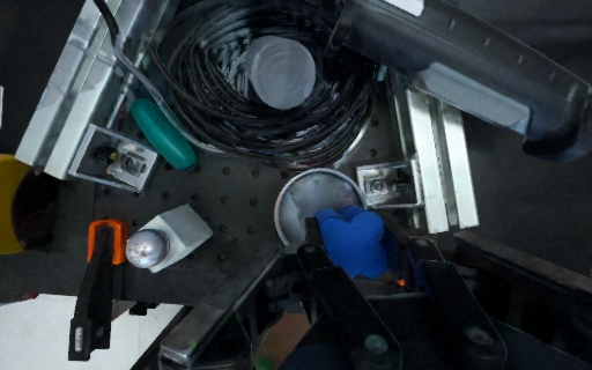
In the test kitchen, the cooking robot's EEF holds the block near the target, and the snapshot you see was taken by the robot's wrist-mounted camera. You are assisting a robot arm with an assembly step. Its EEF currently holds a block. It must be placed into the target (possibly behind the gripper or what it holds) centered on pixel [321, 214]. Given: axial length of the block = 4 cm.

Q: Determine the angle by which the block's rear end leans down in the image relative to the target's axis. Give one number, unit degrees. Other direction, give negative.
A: -0.9
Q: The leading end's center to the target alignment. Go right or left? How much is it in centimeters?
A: Left, 1.26 cm
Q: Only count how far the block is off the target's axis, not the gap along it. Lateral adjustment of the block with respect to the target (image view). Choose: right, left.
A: Left
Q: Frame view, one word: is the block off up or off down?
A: down
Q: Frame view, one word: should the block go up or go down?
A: up
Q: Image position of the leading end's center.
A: (340, 233)
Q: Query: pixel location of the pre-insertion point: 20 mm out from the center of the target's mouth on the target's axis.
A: (324, 218)
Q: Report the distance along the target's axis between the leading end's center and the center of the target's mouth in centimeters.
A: Unclear when looking along the axis: about 0.00 to 1.40 cm. A look from the side would settle it.
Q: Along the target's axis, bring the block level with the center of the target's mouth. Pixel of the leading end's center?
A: (339, 232)
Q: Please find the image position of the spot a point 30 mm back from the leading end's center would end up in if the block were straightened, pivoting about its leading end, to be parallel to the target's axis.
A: (350, 244)
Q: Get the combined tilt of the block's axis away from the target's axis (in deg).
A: 1.0°
